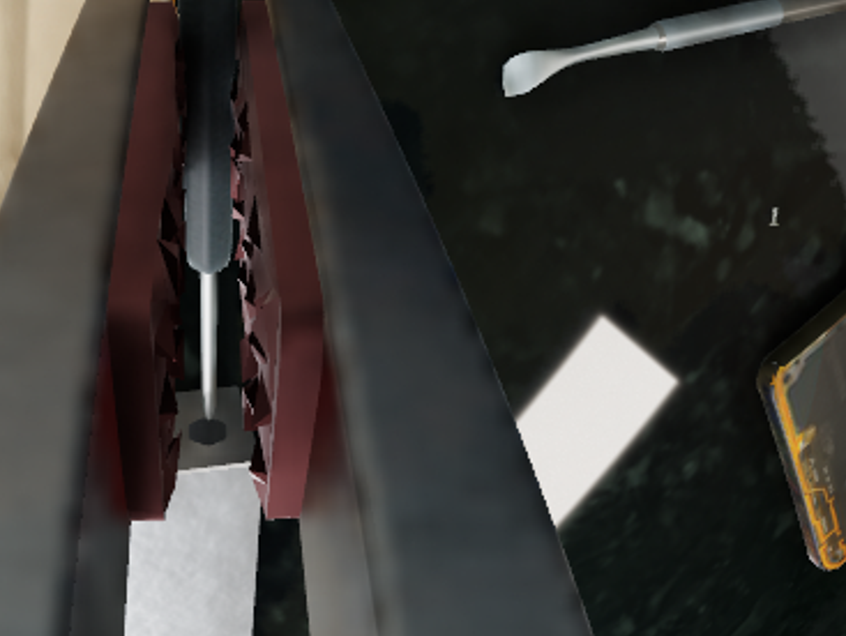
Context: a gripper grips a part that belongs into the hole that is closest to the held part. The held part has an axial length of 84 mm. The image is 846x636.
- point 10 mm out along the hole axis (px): (207, 374)
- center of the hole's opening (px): (207, 431)
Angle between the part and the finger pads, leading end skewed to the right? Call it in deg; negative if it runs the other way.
0
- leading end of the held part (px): (209, 417)
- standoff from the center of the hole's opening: 1.0 mm
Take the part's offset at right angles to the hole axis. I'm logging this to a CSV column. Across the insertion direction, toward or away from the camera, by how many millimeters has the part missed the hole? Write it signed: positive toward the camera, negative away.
-1.7
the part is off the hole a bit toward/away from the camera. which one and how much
away, 1.7 mm
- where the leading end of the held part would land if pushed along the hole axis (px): (209, 422)
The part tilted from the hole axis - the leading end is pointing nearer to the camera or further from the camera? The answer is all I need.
further
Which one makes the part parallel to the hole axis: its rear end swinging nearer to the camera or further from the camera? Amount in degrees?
18° further
